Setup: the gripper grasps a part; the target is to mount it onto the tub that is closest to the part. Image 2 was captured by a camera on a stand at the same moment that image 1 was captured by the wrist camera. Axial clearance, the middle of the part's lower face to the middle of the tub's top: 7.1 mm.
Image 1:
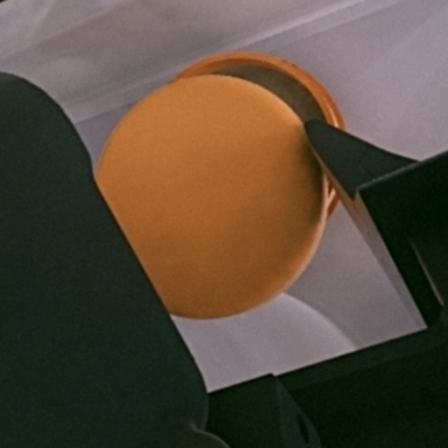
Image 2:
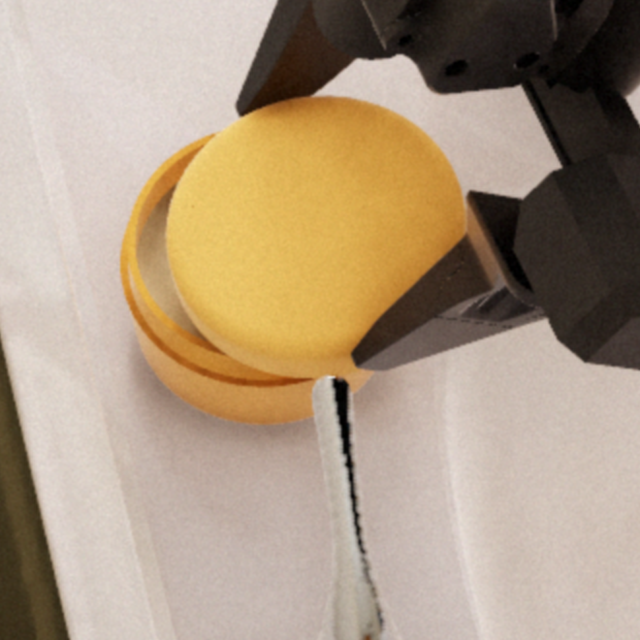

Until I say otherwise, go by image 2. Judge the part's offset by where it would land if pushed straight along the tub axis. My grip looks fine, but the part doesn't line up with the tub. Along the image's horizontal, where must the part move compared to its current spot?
To the left of it.

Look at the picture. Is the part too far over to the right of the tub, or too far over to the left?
right

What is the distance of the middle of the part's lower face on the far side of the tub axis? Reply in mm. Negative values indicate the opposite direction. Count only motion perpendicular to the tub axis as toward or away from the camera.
-6

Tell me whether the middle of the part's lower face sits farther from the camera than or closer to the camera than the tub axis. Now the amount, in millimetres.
closer, 6 mm

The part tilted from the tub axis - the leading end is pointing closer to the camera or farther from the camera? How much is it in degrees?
farther, 1.4 degrees

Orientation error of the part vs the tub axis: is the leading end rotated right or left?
right

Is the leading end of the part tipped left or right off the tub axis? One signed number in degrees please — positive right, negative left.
6.9
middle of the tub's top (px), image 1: (230, 153)
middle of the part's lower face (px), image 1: (207, 196)
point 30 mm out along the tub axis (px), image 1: (198, 144)
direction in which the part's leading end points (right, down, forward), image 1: [0.43, 0.19, 0.88]
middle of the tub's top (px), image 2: (263, 240)
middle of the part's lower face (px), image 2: (319, 245)
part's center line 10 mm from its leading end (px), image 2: (314, 225)
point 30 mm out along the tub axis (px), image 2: (262, 176)
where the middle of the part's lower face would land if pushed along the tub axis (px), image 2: (319, 260)
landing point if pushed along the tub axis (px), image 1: (215, 197)

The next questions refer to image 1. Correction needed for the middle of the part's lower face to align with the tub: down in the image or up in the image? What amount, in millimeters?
up, 15 mm
